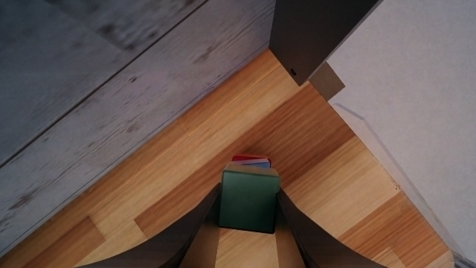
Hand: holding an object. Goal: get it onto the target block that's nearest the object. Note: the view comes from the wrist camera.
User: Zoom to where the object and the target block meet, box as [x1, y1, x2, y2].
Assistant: [210, 140, 310, 240]
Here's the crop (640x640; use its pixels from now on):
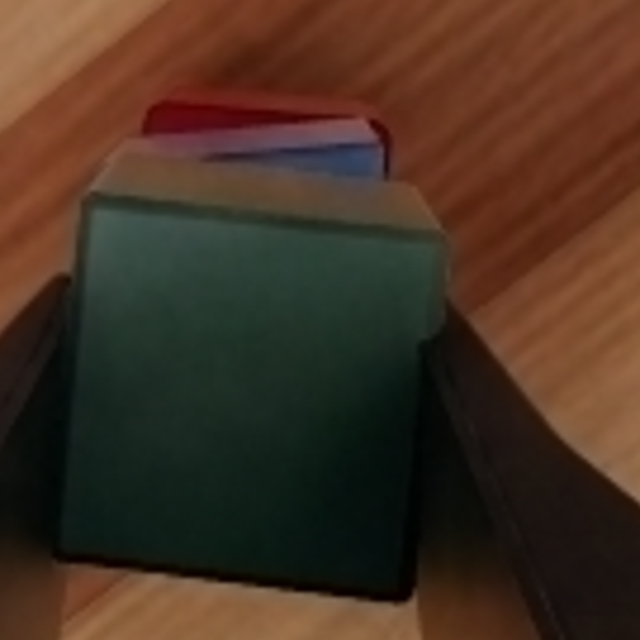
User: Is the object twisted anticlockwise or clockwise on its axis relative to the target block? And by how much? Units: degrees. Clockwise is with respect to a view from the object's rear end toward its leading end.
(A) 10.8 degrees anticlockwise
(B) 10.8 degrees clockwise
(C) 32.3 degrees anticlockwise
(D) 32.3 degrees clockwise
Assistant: B
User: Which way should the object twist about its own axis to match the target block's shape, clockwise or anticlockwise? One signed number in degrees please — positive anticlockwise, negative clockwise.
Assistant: 10.8
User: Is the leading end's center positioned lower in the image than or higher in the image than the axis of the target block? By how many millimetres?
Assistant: 0.1 mm lower
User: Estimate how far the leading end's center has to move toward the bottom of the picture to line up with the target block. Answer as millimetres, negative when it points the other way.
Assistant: -0.1
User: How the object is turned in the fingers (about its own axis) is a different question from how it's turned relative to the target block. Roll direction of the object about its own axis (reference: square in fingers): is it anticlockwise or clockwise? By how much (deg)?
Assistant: 5.9 degrees clockwise
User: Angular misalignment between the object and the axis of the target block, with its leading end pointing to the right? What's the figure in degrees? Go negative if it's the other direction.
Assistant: -0.6
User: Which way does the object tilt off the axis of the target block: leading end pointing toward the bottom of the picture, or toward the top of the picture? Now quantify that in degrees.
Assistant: 0.8 degrees up
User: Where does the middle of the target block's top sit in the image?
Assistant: x=249, y=300
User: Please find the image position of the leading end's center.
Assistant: x=249, y=317
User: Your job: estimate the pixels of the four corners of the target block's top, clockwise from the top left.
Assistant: x=93, y=163, x=383, y=141, x=408, y=438, x=117, y=457
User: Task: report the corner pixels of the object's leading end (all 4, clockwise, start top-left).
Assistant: x=114, y=148, x=418, y=182, x=386, y=488, x=82, y=451
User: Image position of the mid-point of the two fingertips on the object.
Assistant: x=235, y=305
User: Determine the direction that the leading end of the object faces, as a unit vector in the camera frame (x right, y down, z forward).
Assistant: [0.05, 0.00, 1.00]
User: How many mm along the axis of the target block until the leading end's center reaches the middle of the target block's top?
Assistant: Hard to tell when looking along the axis: about 0 to 12 mm. A side view would help.
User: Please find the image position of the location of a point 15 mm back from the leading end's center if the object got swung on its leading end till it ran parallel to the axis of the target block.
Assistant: x=246, y=353
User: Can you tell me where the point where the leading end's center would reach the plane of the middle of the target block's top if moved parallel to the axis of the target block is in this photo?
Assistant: x=251, y=301
